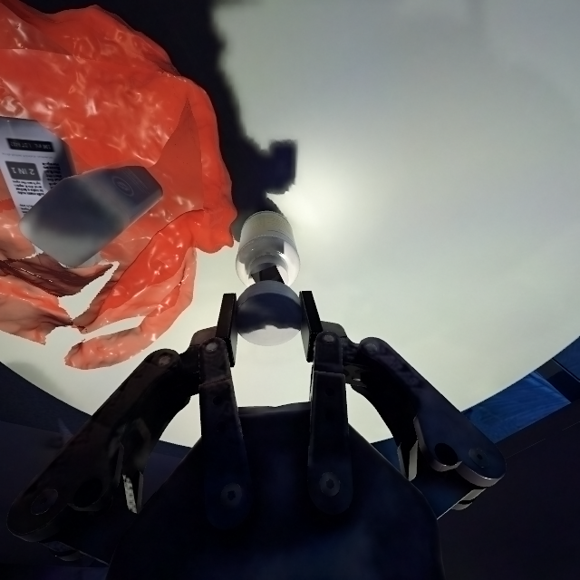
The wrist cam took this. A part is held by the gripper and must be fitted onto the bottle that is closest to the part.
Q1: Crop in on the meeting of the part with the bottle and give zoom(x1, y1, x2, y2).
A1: zoom(190, 210, 320, 340)
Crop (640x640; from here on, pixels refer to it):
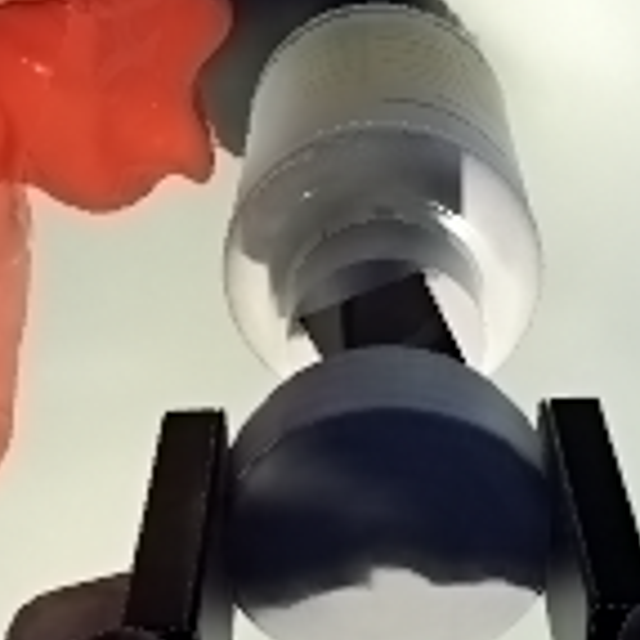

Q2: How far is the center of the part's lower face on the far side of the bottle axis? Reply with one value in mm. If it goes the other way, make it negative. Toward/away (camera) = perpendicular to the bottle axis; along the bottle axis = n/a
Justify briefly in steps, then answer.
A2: Leading end at (387, 469), bottle at (386, 346)
Gap along the axis ≈ 45.0 mm
Pushed straight on, it lands at (382, 292)
Its miss has a component of 54.4 px to the near side
Scale that way ≈ 5.48 px/mm
Offset = 54.4 / 5.48 = 9.9 mm
Final answer: -9.9

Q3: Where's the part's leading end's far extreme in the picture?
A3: (390, 579)

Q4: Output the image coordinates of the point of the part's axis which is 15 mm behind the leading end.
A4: (389, 547)

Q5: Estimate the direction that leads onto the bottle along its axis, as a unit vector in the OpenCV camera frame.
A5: [-0.08, -0.56, 0.82]

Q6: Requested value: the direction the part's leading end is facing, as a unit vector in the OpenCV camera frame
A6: [-0.09, -0.55, 0.83]

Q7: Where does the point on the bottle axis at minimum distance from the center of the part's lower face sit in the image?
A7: (392, 530)

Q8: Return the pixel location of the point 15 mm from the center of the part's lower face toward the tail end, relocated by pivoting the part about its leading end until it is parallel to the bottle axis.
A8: (389, 549)
